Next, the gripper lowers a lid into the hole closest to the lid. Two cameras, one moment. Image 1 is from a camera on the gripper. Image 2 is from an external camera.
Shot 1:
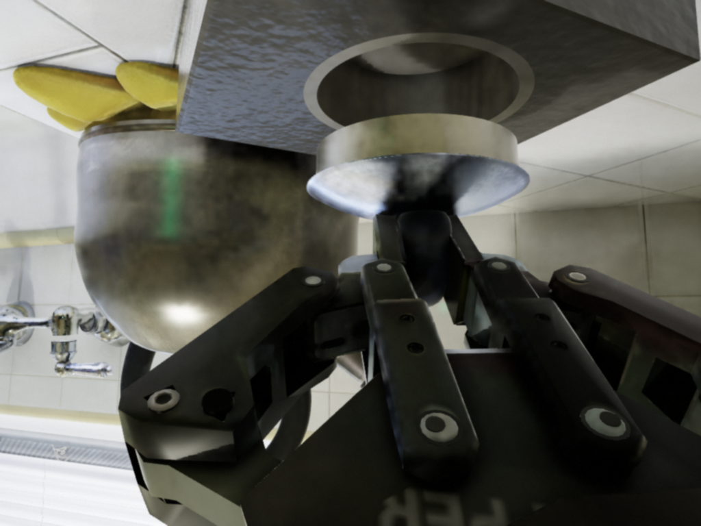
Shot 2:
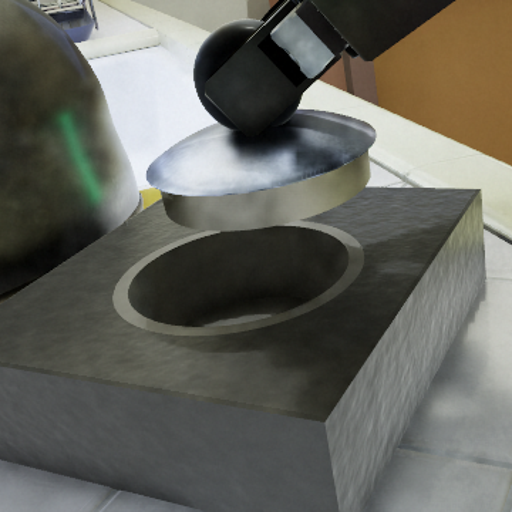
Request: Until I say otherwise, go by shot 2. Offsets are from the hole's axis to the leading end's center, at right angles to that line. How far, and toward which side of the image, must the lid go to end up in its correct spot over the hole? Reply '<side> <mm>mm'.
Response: left 14.6mm
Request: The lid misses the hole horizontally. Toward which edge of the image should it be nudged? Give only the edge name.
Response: left
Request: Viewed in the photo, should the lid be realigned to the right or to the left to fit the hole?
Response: Left
